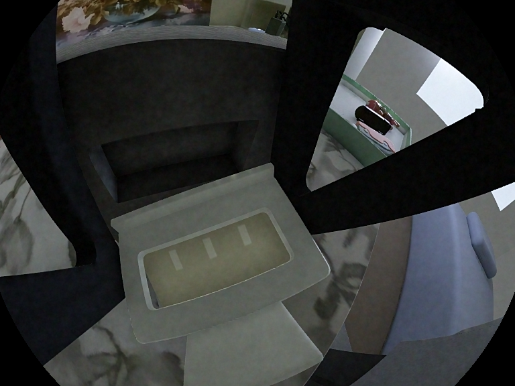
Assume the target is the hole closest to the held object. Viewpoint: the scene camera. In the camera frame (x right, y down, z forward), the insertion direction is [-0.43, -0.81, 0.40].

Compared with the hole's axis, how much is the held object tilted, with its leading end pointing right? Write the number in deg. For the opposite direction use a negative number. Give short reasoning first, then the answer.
Leading end at [197, 212]
30 mm back along its center line: [232, 309]
If it were straight, that would be at [237, 307]
The difference has a component of 4.8 px left
At about 3.85 px/mm, that's 4.8 / 3.85 = 1.2 mm
Its tail end leans asin(1.2 / 30) = 2° that way, so its leading end points right
Final answer: +2

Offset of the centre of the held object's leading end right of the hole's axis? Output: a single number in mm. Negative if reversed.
+1.5

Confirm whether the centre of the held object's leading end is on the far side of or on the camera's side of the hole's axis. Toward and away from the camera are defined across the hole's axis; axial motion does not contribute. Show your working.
Leading end at [197, 212], hole at [178, 162]
Gap along the axis ≈ 16.3 mm
Pushed straight in, it lands at [185, 172]
Its miss has a component of 11.3 px away from the camera
Scale that way ≈ 1.89 px/mm
Offset = 11.3 / 1.89 = 6.0 mm
Final answer: far side

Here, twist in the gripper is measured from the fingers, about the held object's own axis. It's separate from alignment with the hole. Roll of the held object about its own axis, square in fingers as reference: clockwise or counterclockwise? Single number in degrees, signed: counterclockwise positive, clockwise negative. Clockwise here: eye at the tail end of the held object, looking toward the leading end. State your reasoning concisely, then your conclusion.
Across its leading end, its midline runs from [131, 236] to [269, 187]
Square in the fingers, that would run from [124, 229] to [267, 196]
So it's rolled about 12° counterclockwise
Final answer: +12

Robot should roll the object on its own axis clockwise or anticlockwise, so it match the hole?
clockwise

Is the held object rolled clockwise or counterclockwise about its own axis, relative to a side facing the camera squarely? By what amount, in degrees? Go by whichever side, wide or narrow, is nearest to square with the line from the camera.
6° counterclockwise

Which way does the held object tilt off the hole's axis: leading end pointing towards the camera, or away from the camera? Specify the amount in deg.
8° away

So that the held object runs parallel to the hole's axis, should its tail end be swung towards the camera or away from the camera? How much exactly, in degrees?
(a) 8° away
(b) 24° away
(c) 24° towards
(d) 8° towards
a

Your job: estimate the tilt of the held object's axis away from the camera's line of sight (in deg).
57

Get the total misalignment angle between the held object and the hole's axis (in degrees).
8
